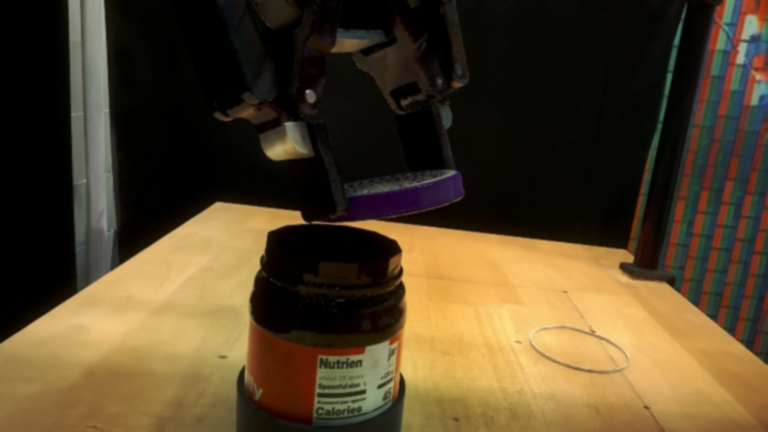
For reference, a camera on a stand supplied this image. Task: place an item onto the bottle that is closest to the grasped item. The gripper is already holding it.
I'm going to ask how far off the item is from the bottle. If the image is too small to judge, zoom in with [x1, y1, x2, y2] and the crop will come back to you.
[210, 2, 640, 432]
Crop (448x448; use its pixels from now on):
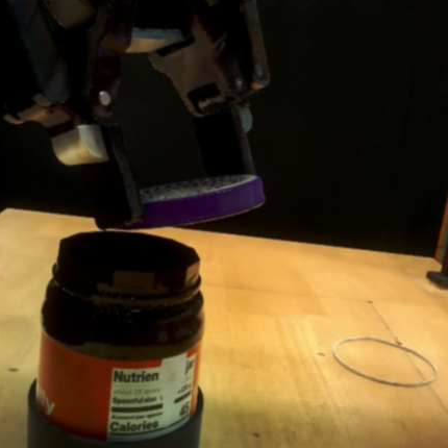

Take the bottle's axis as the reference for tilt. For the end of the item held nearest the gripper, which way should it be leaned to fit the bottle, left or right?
right

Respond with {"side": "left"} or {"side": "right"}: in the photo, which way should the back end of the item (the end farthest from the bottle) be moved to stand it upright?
{"side": "right"}

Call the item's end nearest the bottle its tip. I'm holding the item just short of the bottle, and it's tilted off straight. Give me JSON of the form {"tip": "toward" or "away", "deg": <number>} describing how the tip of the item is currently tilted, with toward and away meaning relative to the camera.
{"tip": "toward", "deg": 5}

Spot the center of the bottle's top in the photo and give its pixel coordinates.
(129, 249)

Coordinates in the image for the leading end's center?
(184, 211)

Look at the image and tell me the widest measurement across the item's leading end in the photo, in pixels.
164 px

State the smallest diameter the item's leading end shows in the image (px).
23 px

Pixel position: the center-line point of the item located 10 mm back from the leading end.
(180, 187)

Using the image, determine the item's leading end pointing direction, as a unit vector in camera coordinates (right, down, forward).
[0.16, 0.98, 0.15]

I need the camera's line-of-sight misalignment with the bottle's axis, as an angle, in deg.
74 deg

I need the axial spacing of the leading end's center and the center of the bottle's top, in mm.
19 mm

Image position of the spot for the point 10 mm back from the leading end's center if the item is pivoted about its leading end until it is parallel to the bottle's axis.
(187, 188)

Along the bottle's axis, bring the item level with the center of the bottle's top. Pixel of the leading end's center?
(179, 257)

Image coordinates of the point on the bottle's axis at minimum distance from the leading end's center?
(133, 204)
